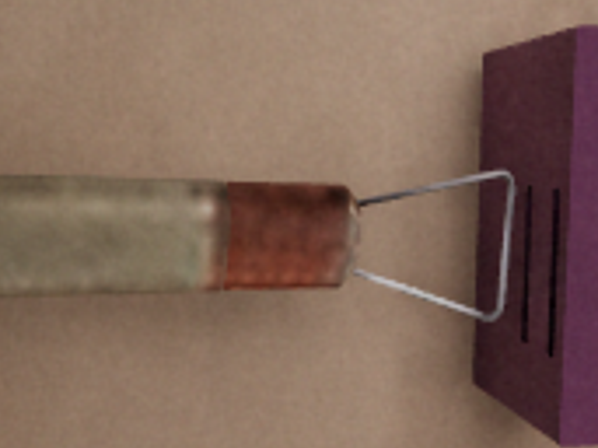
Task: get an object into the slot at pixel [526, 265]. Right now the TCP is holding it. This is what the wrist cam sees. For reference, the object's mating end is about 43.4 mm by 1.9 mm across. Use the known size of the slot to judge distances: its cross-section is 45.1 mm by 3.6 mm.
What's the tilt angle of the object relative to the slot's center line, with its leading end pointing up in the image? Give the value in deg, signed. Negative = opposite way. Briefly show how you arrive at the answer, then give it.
Leading end at (509, 246)
50 mm back along its center line: (351, 247)
If it were straight, that would be at (338, 247)
The difference has a component of 0.0 px up in the image
At about 3.67 px/mm, that's 0.0 / 3.67 = 0.0 mm
Its tail end leans asin(0.0 / 50) = 0° that way
Final answer: 0
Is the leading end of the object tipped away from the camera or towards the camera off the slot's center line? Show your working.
If it were straight, the object would be seen about 66° from end-on
It's seen about 54° from end-on
Its tail end leans 66 - 54 = 12° towards the camera, so its leading end points away from the camera
Final answer: Away
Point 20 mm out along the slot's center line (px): (458, 265)
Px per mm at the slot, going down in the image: 3.5
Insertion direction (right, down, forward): [0.99, 0.00, 0.13]
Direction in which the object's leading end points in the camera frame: [0.94, 0.00, 0.34]
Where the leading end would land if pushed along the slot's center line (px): (520, 246)
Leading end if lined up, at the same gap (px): (515, 265)
